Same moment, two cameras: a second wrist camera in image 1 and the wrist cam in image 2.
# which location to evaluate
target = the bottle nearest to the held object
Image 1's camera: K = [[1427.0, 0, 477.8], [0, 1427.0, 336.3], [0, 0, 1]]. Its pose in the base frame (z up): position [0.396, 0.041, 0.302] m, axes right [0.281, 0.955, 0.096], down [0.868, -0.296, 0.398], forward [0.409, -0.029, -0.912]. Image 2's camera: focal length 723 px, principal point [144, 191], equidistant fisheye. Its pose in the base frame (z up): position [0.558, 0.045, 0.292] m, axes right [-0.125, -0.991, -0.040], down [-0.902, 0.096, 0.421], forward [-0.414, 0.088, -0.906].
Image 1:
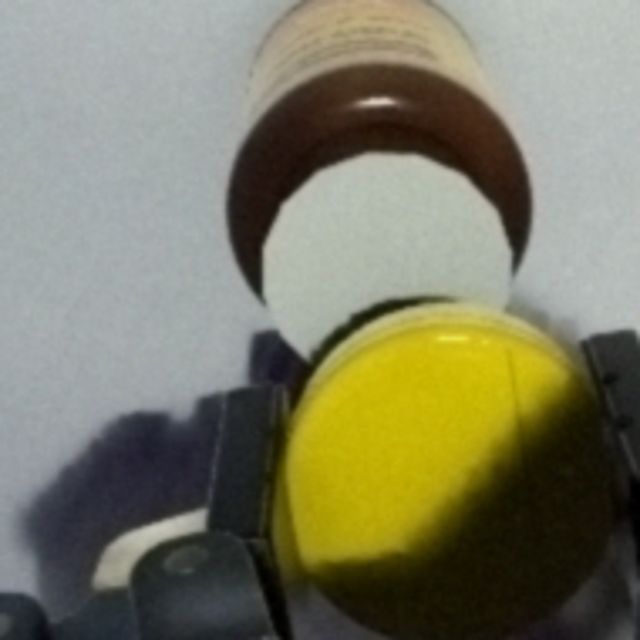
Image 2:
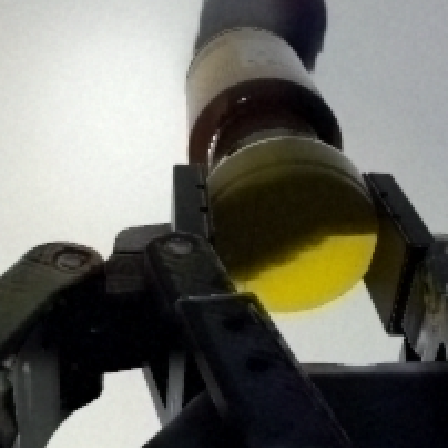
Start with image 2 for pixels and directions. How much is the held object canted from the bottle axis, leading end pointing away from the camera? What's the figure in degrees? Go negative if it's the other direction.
-11
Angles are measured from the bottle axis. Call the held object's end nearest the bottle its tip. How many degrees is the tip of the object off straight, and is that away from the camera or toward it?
11°, toward the camera
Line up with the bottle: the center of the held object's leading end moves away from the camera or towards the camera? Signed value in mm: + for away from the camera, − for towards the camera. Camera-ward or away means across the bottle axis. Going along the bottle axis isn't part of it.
12
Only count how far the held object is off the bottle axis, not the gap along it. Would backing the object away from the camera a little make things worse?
No
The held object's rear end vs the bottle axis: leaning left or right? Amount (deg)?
3 deg left
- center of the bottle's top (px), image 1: [387, 274]
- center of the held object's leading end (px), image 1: [447, 457]
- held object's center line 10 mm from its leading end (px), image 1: [450, 481]
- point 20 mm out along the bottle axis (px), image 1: [393, 328]
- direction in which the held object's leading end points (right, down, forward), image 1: [-0.05, -0.21, 0.98]
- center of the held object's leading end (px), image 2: [283, 210]
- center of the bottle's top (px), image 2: [276, 190]
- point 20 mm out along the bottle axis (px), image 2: [286, 222]
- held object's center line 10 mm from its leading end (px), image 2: [288, 238]
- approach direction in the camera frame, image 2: [0.04, -0.42, 0.91]
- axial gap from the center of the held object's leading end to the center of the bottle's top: 37 mm
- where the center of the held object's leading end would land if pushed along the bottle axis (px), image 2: [265, 151]
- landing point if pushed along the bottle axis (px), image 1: [429, 341]
